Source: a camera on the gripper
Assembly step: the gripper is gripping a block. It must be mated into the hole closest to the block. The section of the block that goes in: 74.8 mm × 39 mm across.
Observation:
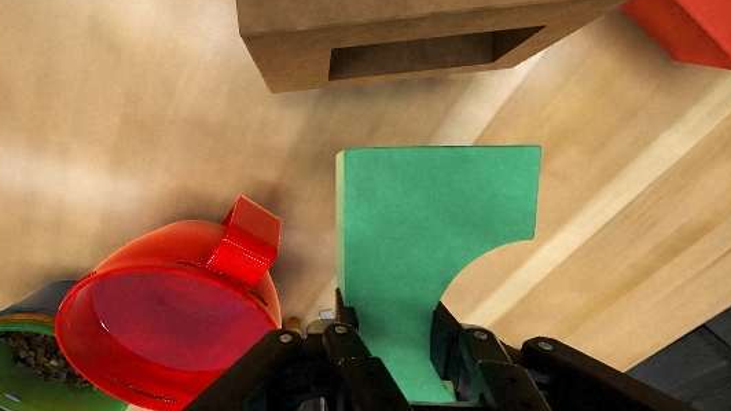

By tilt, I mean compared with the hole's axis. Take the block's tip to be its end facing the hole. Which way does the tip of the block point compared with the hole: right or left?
Right

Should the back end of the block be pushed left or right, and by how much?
Right, 5°

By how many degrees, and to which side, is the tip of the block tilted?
5° to the right
